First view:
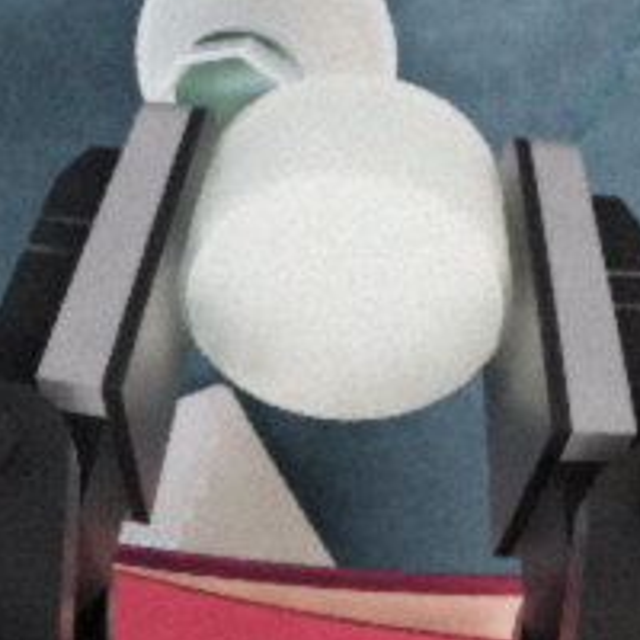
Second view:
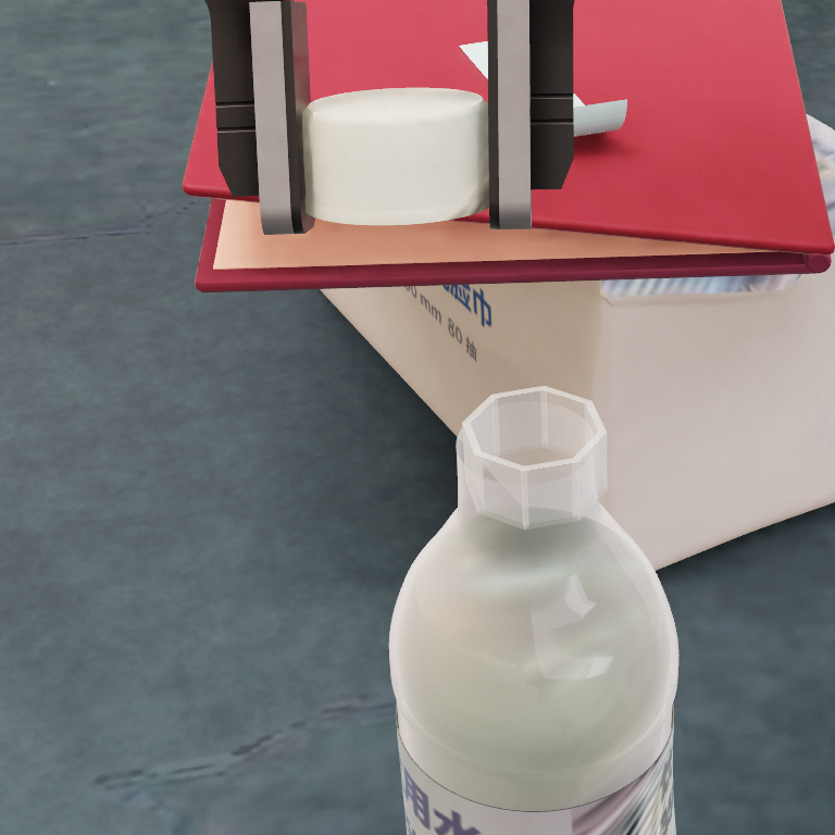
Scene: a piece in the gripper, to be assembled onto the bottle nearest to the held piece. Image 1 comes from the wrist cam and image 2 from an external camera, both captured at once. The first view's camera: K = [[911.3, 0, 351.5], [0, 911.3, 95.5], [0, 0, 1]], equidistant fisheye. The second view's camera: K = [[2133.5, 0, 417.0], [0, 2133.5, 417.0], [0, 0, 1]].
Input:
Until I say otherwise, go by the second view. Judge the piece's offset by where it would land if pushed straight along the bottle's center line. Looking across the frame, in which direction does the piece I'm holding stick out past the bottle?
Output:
To the left.
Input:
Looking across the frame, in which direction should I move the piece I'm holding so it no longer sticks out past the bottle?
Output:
To the right.
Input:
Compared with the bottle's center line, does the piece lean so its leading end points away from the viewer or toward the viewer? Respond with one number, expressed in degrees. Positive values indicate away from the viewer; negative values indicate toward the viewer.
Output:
-18
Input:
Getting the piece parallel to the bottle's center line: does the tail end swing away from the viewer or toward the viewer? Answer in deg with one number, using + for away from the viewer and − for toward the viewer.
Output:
-18
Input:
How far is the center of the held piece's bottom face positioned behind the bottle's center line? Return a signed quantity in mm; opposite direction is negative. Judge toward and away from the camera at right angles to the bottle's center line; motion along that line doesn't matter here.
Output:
-3.4
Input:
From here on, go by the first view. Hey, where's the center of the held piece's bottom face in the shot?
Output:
[351, 207]
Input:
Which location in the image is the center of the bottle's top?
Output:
[222, 126]
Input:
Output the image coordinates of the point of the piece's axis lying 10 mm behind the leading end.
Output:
[347, 267]
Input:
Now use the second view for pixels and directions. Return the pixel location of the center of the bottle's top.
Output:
[534, 427]
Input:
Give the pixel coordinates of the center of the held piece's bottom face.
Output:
[399, 204]
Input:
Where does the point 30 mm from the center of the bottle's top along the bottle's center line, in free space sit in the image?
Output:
[529, 286]
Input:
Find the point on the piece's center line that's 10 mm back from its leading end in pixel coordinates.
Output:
[397, 144]
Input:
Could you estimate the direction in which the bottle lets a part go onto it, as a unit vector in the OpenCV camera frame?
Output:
[0.06, 0.81, 0.58]
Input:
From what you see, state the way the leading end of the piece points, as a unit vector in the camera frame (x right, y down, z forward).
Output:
[0.04, 0.95, 0.31]
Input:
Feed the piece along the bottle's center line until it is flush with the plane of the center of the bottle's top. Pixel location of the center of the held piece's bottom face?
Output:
[417, 444]
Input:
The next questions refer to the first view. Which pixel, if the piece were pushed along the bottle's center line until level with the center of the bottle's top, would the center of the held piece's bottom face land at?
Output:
[355, 111]
